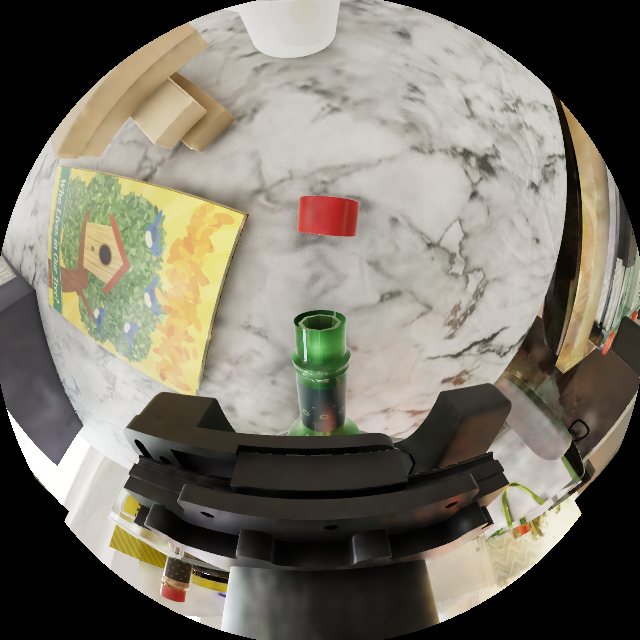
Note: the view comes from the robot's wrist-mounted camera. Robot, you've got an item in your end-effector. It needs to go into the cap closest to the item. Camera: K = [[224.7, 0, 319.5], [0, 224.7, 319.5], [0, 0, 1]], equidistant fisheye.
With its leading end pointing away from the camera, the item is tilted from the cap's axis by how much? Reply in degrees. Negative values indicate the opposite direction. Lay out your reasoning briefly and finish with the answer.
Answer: Leading end at (319, 319)
50 mm back along its center line: (322, 404)
If it were straight, that would be at (312, 400)
The difference has a component of 4.2 px towards the camera
At about 1.34 px/mm, that's 4.2 / 1.34 = 3.1 mm
Its rear end leans asin(3.1 / 50) = 4° that way, so its leading end points away from the camera
Answer: 4

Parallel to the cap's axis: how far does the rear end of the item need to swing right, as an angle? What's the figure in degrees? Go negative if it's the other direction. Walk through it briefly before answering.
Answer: Leading end at (319, 319)
50 mm back along its center line: (322, 404)
If it were straight, that would be at (312, 400)
The difference has a component of 10.7 px right
At about 1.84 px/mm, that's 10.7 / 1.84 = 5.8 mm
Its rear end leans asin(5.8 / 50) = 7° that way, so its leading end points left
Answer: -7
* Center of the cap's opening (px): (326, 232)
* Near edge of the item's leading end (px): (318, 330)
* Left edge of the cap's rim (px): (298, 230)
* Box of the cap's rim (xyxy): [298, 229, 355, 236]
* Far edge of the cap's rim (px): (326, 230)
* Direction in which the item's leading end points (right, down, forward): [-0.03, -0.92, -0.39]
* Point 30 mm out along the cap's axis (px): (320, 301)
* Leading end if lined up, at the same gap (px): (319, 313)
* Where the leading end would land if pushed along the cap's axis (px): (327, 233)
